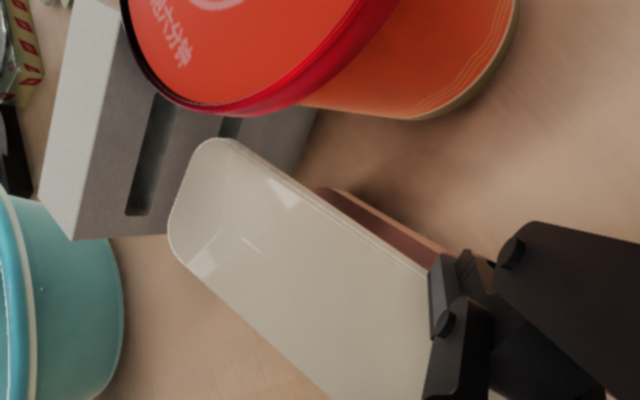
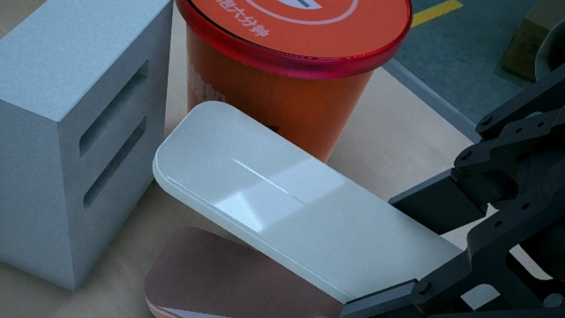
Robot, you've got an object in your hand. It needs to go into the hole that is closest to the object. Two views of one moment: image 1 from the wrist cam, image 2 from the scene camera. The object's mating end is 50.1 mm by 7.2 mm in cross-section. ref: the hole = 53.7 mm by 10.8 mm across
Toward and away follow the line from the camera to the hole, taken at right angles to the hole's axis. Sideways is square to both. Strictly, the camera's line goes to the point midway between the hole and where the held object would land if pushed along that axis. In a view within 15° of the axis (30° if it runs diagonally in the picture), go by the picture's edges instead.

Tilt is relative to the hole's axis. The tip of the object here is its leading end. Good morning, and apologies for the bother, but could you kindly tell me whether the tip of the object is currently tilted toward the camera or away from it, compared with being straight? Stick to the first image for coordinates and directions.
Toward
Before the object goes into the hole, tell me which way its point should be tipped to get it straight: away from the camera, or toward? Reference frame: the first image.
Away
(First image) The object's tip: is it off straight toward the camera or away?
Toward, by 11°.
